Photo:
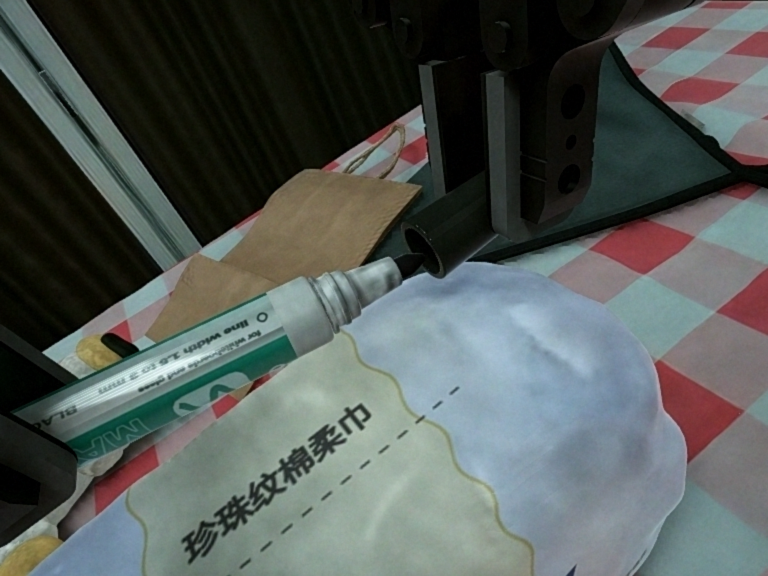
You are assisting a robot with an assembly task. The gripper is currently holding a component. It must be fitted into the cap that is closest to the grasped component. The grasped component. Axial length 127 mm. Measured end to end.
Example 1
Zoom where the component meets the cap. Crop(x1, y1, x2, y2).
crop(300, 180, 500, 380)
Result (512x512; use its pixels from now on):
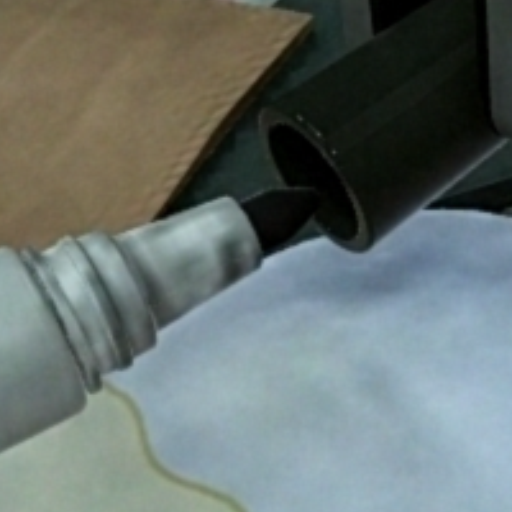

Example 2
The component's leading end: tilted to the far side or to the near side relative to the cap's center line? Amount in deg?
2 deg to the near side

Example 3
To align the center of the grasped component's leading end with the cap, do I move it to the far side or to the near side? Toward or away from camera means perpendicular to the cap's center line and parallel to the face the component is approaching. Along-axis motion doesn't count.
far side

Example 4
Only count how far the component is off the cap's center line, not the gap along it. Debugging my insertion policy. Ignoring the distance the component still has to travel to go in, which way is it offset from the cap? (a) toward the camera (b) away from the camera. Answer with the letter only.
a

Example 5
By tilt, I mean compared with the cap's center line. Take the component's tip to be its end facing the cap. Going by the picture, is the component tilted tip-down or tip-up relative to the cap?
tip-down

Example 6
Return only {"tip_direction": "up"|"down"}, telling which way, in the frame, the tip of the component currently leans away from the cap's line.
{"tip_direction": "down"}
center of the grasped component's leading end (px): [317, 196]
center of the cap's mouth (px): [312, 182]
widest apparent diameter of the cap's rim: 138 px
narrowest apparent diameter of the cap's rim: 46 px
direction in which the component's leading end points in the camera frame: [0.88, -0.43, 0.20]
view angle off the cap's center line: 71 deg
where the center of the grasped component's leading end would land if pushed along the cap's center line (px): [330, 186]
